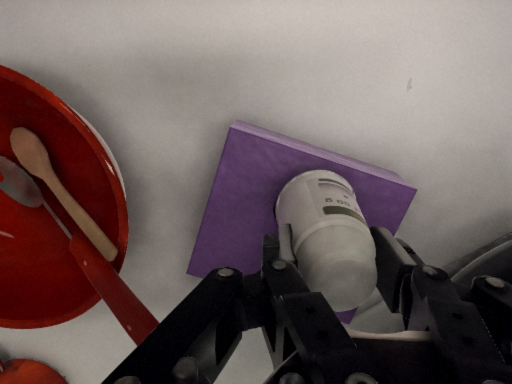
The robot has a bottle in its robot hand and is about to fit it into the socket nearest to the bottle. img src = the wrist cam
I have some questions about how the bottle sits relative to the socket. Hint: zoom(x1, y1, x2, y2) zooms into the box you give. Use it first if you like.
zoom(200, 160, 400, 360)
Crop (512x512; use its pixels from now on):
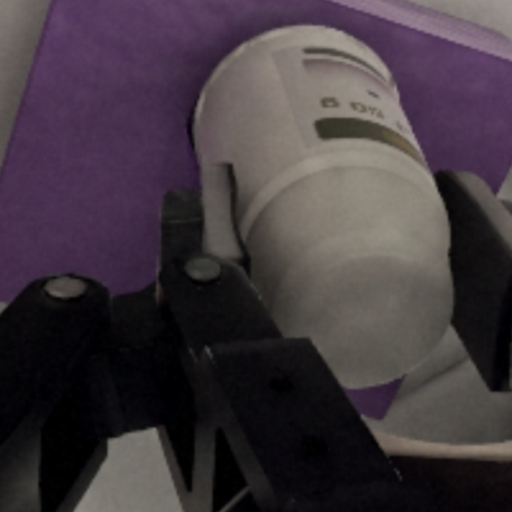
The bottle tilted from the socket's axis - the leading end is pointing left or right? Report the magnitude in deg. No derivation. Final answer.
1° left
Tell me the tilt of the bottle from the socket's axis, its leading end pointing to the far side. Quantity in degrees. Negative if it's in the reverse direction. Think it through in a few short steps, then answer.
If it were straight, the bottle would be seen about 22° from end-on
It's seen about 26° from end-on
Its back end leans 26 - 22 = 4° to the far side, so its leading end points to the near side
=> -4
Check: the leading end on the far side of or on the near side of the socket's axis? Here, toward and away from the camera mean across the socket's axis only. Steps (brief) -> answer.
Leading end at [295, 123], socket at [286, 145]
Gap along the axis ≈ 4.4 mm
Pushed straight in, it lands at [293, 116]
Its miss has a component of 25.9 px to the near side
Scale that way ≈ 4.08 px/mm
Offset = 25.9 / 4.08 = 6.3 mm
=> Near side
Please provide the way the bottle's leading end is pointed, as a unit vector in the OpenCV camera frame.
[0.02, -0.37, 0.93]
